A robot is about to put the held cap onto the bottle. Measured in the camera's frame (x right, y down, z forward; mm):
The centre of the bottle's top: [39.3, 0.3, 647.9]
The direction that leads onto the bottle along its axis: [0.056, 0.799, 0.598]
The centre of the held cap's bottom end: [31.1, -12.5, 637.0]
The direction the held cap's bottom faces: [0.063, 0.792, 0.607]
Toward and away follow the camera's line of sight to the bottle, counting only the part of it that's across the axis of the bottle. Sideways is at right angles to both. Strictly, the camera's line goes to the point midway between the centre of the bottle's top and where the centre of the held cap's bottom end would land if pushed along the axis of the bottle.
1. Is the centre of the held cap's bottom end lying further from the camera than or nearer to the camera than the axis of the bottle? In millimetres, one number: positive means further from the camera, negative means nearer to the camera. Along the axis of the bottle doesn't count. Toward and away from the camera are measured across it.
-1.2
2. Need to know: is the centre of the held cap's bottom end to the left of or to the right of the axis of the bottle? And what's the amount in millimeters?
left, 7.1 mm
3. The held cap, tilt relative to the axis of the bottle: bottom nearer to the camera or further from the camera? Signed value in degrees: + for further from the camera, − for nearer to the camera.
1
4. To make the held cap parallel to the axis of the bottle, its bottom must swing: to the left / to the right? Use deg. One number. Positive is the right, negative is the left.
0
